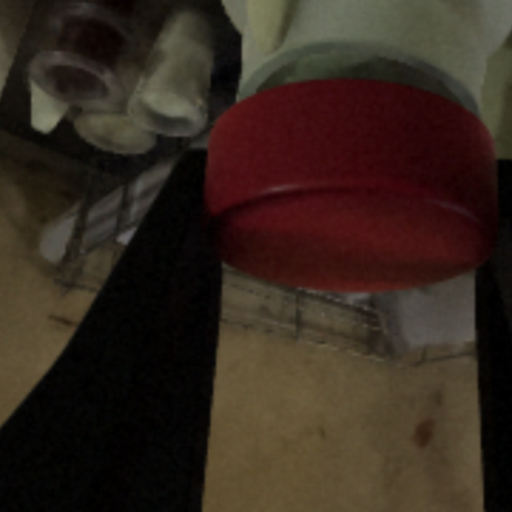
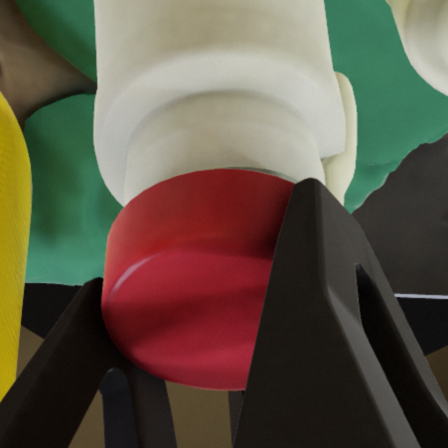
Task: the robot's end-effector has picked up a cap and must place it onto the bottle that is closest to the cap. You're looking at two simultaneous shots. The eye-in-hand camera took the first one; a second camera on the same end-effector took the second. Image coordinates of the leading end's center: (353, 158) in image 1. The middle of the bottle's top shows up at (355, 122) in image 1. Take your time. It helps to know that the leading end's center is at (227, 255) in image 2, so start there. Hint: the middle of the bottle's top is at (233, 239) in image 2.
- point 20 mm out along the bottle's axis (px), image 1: (342, 257)
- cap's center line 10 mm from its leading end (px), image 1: (352, 226)
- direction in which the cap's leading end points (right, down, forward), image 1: [0.00, -0.92, 0.39]
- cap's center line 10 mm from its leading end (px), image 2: (226, 304)
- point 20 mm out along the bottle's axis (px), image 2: (241, 337)
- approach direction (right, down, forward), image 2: [-0.08, -0.74, 0.66]
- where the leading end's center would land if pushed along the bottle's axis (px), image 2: (225, 234)
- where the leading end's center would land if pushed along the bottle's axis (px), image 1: (356, 130)
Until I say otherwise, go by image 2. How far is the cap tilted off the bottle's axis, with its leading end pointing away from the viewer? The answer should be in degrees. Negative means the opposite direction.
0.8
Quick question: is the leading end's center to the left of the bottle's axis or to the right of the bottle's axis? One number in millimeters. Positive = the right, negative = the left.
-1
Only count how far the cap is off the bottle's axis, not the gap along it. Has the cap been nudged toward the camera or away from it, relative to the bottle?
Toward it
